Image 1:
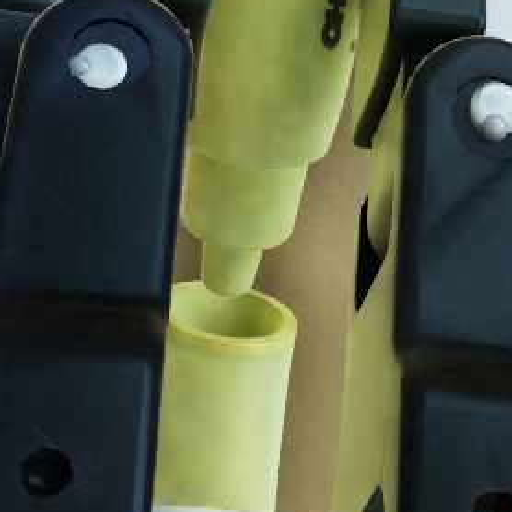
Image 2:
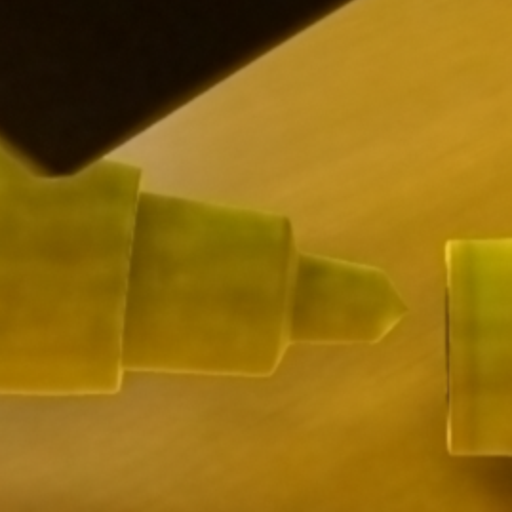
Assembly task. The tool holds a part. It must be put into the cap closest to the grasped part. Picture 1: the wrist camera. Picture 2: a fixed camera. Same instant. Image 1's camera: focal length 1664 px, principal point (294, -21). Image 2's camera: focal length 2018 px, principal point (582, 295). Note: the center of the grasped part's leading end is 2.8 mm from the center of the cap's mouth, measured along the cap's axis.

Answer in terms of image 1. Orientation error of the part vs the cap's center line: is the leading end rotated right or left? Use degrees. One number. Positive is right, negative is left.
1
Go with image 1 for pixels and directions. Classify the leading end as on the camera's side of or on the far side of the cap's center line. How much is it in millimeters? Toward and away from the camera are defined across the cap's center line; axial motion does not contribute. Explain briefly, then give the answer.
Image 1: leading end at (223, 299), cap at (225, 311)
Image 2: leading end at (408, 309), cap at (448, 347)
Let g be the gap along the axis, d the offset away from image 1's camera, and s the offset to the right in image 1
s ≈ -0.4 mm
In image 1 it looks 1.1 mm out along the axis: 0.92 g + 0.4 d = 1.1
In image 2 it looks -2.7 mm across the axis (down is positive): 0.83 d - 0.56 s = -2.7
Solving: g = 2.7 mm, d = -3.5 mm
Final answer: Camera's side, 3.5 mm
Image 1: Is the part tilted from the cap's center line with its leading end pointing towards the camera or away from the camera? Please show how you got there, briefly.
If it were straight, the part would be seen about 67° from end-on
It's seen about 58° from end-on
Its tail end leans 67 - 58 = 9° towards the camera, so its leading end points away from the camera
Final answer: Away
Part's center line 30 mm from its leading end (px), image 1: (268, 31)
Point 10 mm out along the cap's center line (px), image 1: (241, 222)
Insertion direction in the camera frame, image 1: [-0.18, 0.96, 0.21]
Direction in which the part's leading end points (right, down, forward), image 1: [-0.16, 0.92, 0.35]
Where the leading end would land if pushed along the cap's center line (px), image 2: (448, 309)
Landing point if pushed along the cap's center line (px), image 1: (219, 324)
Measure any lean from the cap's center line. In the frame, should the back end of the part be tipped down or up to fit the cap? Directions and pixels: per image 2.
down
